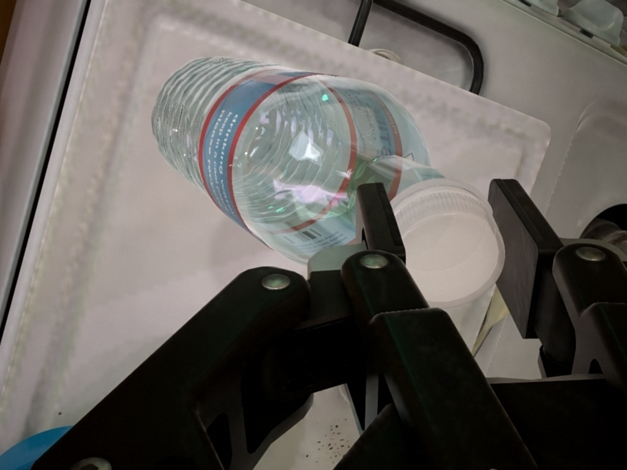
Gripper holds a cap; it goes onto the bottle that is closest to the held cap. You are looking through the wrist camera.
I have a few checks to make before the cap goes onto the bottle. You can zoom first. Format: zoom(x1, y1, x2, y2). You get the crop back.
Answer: zoom(290, 90, 560, 360)
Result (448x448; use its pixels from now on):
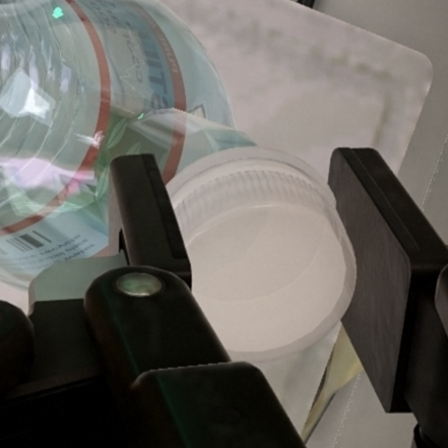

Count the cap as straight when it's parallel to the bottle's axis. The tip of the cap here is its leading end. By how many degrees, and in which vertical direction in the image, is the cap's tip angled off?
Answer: 22° up

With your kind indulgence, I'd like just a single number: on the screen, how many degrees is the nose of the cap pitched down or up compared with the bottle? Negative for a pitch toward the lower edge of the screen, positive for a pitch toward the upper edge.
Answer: +22°

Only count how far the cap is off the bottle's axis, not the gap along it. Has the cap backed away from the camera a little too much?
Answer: No

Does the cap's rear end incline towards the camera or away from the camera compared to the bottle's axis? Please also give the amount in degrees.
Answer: Towards, 15 deg

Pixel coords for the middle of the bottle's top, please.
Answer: [209, 203]

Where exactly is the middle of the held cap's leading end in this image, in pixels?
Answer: [241, 233]

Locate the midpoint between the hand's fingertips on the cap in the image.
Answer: [238, 210]

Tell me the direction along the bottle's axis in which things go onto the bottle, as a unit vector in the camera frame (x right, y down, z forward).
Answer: [-0.42, -0.26, 0.87]

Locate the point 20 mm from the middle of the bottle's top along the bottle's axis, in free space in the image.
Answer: [284, 235]

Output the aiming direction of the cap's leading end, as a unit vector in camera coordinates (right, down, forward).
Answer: [-0.02, -0.51, 0.86]

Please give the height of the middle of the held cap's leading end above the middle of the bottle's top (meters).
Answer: 0.016 m

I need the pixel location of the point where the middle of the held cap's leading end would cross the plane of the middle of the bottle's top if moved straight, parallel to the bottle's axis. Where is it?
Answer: [185, 207]

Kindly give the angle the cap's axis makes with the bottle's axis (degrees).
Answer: 27 deg
